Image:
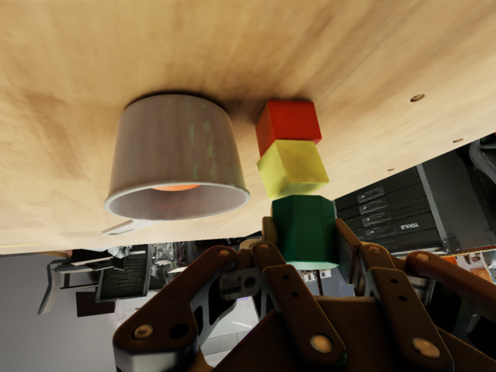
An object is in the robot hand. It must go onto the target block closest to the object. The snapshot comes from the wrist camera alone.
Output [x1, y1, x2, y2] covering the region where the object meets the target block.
[200, 150, 350, 300]
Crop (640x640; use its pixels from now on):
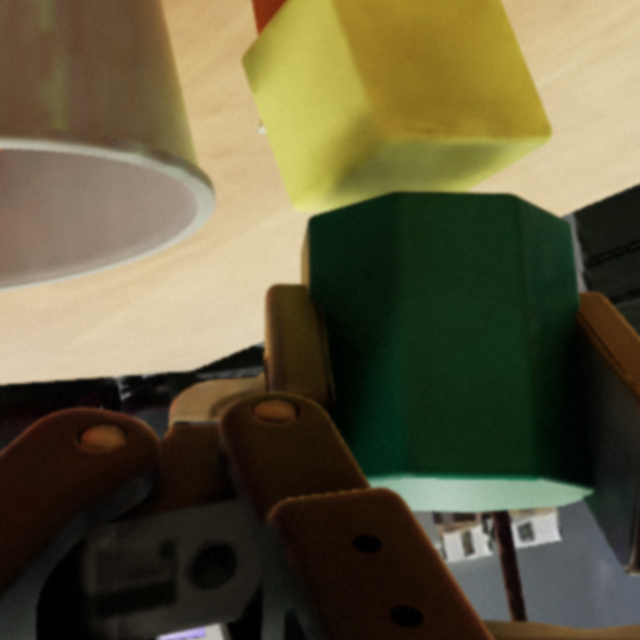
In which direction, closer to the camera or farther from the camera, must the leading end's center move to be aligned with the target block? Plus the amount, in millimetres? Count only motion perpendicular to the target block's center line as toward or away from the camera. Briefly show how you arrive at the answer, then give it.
Leading end at x=429, y=236, target block at x=417, y=181
Gap along the axis ≈ 8.8 mm
Pushed straight on, it lands at x=419, y=179
Its miss has a component of 1.1 px closer to the camera
Scale that way ≈ 1.67 px/mm
Offset = 1.1 / 1.67 = 0.7 mm
Final answer: Farther, 0.7 mm
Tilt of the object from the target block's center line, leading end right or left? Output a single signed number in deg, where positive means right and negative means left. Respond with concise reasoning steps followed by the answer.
Leading end at x=429, y=236
30 mm back along its center line: x=441, y=440
If it were straight, that would be at x=469, y=441
The difference has a component of 26.4 px left
At about 7.26 px/mm, that's 26.4 / 7.26 = 3.6 mm
Its rear end leans asin(3.6 / 30) = 7° that way, so its leading end points right
Final answer: 7
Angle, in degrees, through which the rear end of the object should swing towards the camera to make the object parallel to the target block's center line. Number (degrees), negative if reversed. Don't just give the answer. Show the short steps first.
If it were straight, the object would be seen about 78° from end-on
It's seen about 71° from end-on
Its rear end leans 78 - 71 = 7° closer to the camera, so its leading end points farther from the camera
Final answer: -7
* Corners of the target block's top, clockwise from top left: x=291, y=215, x=386, y=145, x=559, y=142, x=441, y=210
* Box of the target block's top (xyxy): [291, 142, 559, 215]
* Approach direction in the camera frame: [-0.12, -0.94, 0.30]
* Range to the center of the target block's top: 17.4 cm
